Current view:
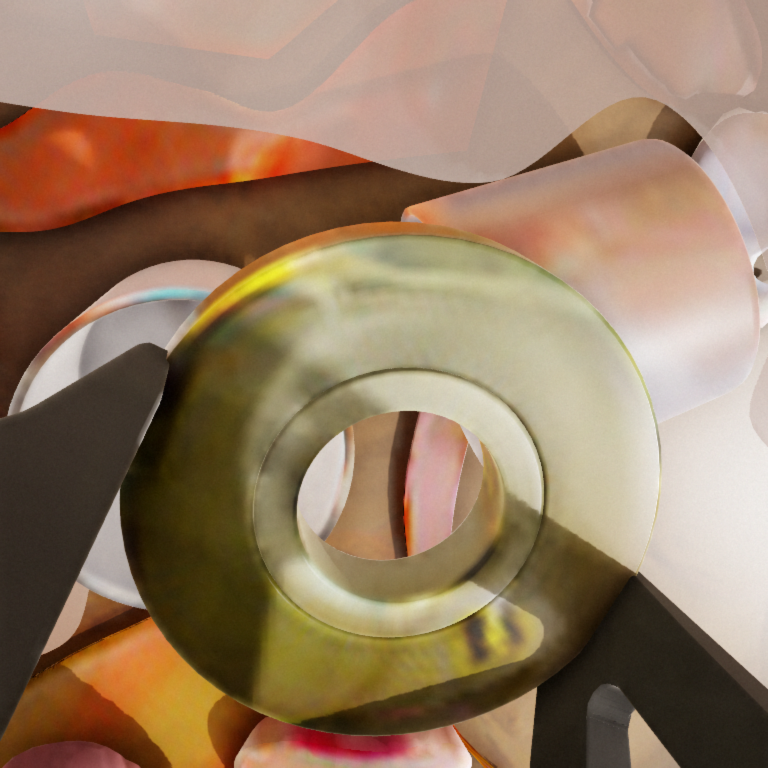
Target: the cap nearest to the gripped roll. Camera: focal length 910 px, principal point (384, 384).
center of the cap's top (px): (184, 460)
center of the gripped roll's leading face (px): (388, 472)
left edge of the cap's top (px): (3, 481)
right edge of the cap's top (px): (356, 439)
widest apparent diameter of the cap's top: 350 px
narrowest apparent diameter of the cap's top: 321 px
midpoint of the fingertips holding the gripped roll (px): (377, 499)
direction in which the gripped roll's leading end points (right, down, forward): [-0.14, -0.31, 0.94]
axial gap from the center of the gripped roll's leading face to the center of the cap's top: 14 mm
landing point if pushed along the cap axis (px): (372, 433)

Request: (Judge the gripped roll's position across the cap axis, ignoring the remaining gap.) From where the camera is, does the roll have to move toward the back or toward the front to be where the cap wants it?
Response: back

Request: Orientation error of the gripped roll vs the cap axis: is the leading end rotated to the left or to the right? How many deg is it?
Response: right, 0.6 degrees

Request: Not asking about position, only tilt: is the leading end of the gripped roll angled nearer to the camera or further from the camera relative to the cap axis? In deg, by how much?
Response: nearer, 1.9 degrees

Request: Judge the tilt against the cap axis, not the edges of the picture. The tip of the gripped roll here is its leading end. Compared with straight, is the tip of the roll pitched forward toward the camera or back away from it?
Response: The tip is pitched forward toward the camera.
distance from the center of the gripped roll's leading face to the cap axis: 24 mm
